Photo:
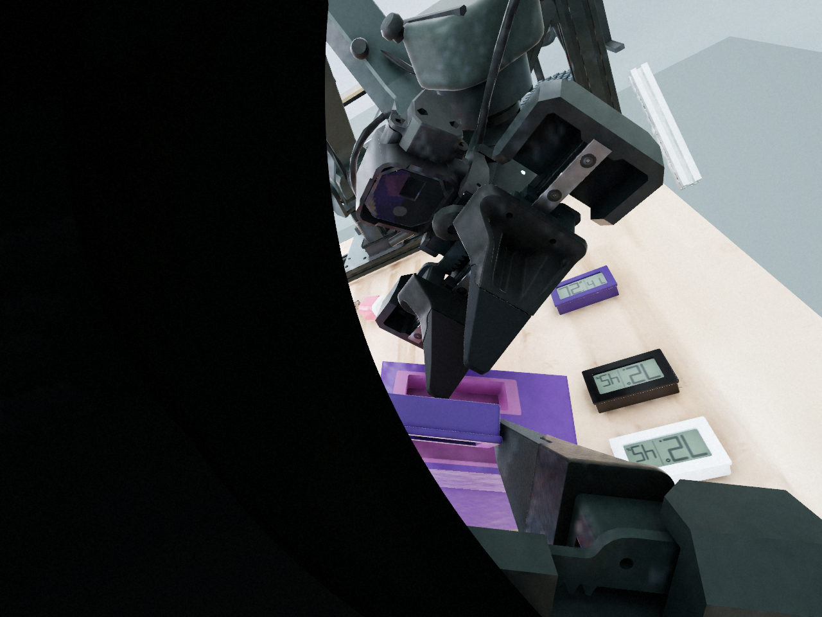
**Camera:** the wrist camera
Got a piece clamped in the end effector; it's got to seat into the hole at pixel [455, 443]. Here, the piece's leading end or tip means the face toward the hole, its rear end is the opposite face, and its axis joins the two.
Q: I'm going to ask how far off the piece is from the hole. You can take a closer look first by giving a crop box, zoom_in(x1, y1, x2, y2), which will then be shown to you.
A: zoom_in(240, 210, 600, 570)
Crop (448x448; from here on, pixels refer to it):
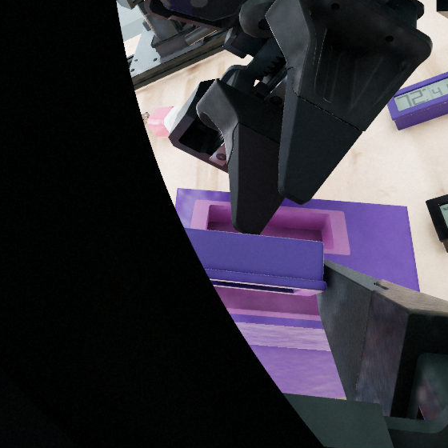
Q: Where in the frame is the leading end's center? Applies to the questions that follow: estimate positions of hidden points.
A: [232, 267]
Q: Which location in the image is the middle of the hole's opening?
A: [268, 290]
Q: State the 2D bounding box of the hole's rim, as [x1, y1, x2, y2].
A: [198, 265, 338, 317]
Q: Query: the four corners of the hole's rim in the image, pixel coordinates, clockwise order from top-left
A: [201, 265], [335, 276], [338, 317], [198, 305]
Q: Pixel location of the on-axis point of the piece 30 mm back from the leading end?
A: [234, 257]
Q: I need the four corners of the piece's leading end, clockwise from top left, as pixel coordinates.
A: [158, 238], [310, 254], [309, 296], [152, 279]
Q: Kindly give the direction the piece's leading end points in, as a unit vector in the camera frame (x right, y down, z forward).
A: [0.01, 0.36, 0.93]
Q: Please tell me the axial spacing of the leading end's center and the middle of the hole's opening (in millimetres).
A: 41 mm
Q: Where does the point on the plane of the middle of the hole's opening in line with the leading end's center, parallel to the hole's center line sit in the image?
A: [226, 299]
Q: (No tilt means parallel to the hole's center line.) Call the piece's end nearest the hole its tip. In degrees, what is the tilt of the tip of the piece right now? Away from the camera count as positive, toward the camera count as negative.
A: +14°
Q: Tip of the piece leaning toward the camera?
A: No
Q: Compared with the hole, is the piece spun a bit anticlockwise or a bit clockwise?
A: clockwise
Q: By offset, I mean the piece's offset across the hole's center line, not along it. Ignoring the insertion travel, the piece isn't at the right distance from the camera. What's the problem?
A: It's too close to the camera.
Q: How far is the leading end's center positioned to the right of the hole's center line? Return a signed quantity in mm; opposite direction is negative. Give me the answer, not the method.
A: -16
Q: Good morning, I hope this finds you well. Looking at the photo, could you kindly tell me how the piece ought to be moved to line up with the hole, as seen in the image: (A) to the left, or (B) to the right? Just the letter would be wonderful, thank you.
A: B
